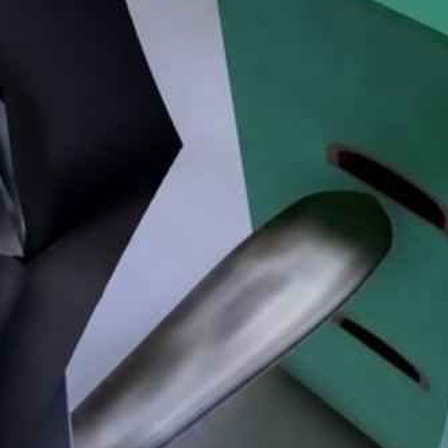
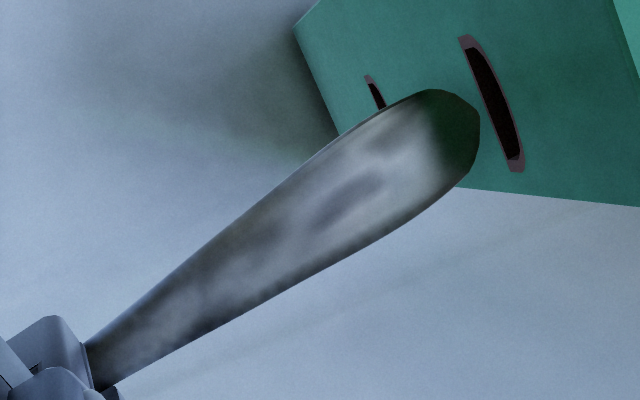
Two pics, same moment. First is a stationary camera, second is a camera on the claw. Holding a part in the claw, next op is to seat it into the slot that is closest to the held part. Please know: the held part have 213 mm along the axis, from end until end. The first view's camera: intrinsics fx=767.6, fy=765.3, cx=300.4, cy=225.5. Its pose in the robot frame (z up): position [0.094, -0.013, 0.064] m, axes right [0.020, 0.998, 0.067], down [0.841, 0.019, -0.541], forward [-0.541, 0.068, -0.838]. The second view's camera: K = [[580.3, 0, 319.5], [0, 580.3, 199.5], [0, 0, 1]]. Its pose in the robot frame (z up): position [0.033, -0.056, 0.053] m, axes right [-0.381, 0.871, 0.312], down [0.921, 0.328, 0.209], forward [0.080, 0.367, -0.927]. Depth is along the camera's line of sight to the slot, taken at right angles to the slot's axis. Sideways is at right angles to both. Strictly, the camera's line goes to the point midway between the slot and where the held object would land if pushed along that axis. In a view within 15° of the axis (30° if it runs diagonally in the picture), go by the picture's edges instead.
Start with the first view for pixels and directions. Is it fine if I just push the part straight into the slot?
No. Tilt the part's back end 9° away from the camera, pivoting on its leading end. Then guide it straight in.

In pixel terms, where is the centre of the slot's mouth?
(389, 183)

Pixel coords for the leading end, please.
(370, 197)

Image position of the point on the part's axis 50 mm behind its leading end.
(176, 380)

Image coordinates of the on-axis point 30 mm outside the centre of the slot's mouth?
(278, 286)

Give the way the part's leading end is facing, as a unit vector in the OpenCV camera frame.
[0.61, -0.55, 0.57]

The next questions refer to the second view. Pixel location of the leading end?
(475, 113)

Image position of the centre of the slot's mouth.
(496, 104)

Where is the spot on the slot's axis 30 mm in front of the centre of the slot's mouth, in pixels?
(369, 168)

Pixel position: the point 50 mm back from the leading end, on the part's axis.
(271, 248)

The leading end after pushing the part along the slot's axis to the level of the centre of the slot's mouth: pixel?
(496, 102)

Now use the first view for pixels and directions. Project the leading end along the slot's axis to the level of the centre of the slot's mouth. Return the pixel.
(387, 181)
